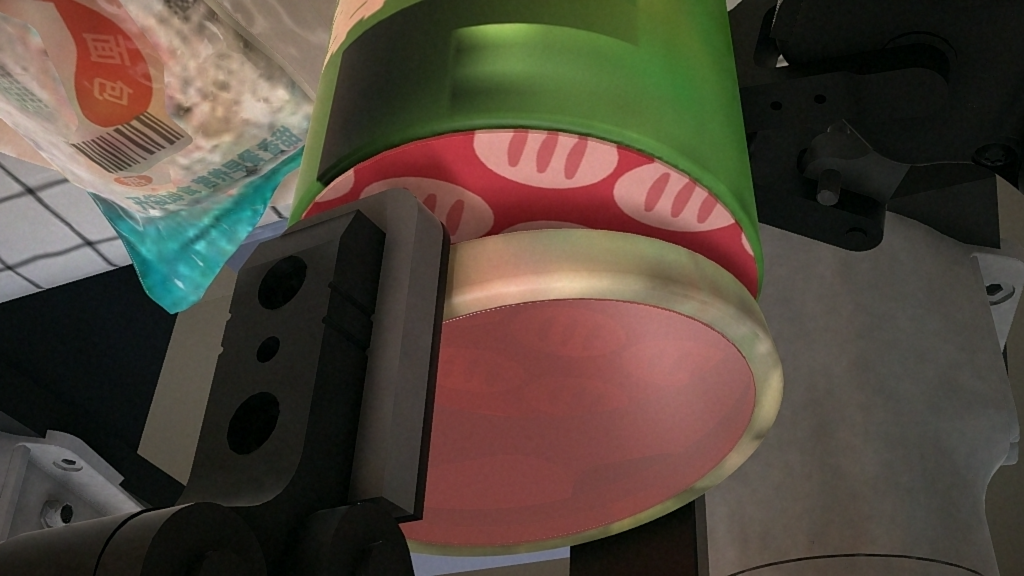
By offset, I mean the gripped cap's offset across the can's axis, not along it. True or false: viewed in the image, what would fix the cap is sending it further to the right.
False
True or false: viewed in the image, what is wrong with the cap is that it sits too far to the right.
True
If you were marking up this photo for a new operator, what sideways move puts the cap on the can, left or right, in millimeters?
Left, 1 mm
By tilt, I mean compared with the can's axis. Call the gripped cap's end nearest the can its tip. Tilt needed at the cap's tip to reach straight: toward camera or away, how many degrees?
Toward, 3°
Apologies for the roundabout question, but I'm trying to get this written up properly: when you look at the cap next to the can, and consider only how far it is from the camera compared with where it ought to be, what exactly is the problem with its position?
It's too far from the camera
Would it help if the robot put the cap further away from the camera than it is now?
No
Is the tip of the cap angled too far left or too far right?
Too far left
